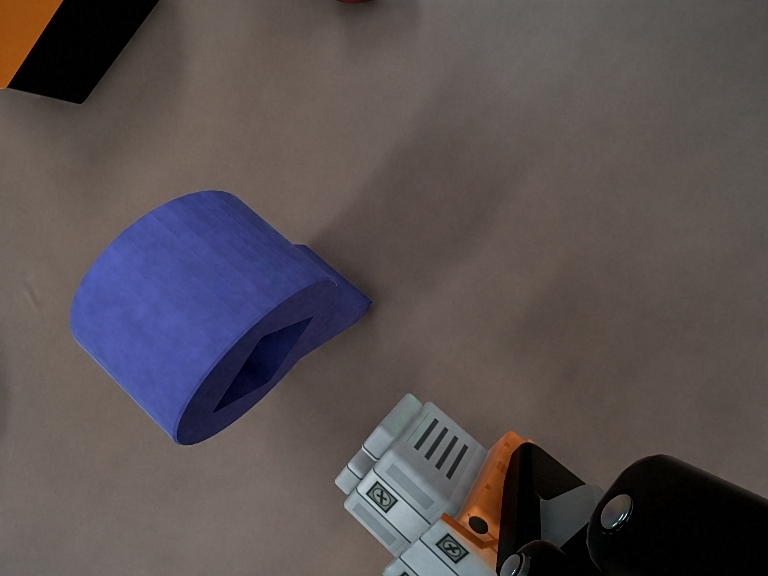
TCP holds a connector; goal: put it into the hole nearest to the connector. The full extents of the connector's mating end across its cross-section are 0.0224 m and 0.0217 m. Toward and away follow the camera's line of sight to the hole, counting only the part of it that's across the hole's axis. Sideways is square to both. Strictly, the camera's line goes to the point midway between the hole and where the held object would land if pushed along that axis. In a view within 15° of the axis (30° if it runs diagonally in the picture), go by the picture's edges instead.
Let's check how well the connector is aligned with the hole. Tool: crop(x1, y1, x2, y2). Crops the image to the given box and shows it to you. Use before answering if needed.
crop(190, 116, 650, 576)
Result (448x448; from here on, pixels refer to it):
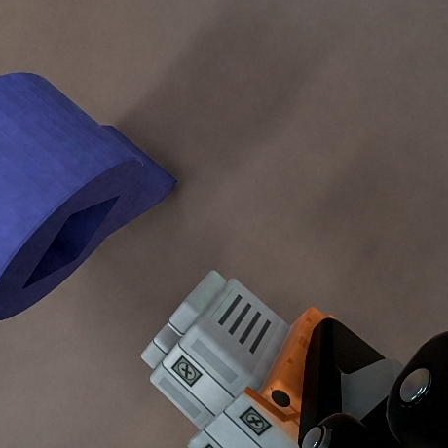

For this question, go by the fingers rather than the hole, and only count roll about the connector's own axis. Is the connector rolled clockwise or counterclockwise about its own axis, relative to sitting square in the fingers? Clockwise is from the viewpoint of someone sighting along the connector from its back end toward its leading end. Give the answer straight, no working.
Counterclockwise

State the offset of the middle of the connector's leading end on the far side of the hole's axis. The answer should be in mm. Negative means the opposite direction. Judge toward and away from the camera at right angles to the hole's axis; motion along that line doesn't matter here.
3.0

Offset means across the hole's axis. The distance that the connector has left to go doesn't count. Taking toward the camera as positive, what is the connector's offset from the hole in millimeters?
-3.0 mm

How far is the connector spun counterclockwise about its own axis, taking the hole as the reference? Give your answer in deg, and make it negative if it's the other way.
11.5

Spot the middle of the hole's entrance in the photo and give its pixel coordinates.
(73, 239)

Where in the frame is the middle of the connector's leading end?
(176, 311)

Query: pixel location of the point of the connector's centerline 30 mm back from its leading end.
(276, 404)

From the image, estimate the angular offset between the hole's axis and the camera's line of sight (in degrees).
74.7°

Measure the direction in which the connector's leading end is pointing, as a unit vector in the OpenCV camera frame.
[-0.75, -0.63, 0.20]

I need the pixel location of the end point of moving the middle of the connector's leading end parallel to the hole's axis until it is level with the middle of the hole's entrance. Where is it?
(87, 230)
